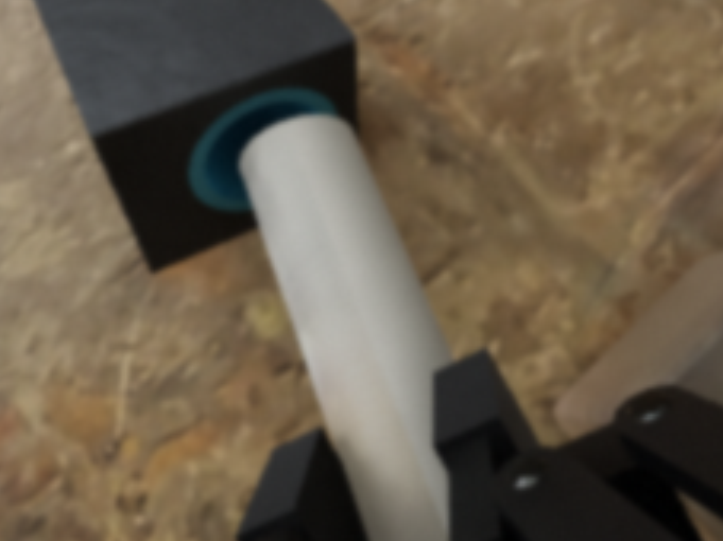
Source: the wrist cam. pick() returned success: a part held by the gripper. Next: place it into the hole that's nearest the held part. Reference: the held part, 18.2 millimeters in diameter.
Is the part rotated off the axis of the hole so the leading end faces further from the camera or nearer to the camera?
nearer
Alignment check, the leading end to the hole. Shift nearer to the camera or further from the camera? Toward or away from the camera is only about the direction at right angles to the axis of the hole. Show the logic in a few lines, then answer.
Leading end at (297, 150), hole at (267, 152)
Gap along the axis ≈ 4.9 mm
Pushed straight in, it lands at (283, 130)
Its miss has a component of 9.6 px nearer to the camera
Scale that way ≈ 4.09 px/mm
Offset = 9.6 / 4.09 = 2.3 mm
Final answer: further
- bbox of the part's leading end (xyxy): [239, 113, 352, 185]
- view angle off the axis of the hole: 50°
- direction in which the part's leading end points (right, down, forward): [-0.34, -0.80, 0.49]
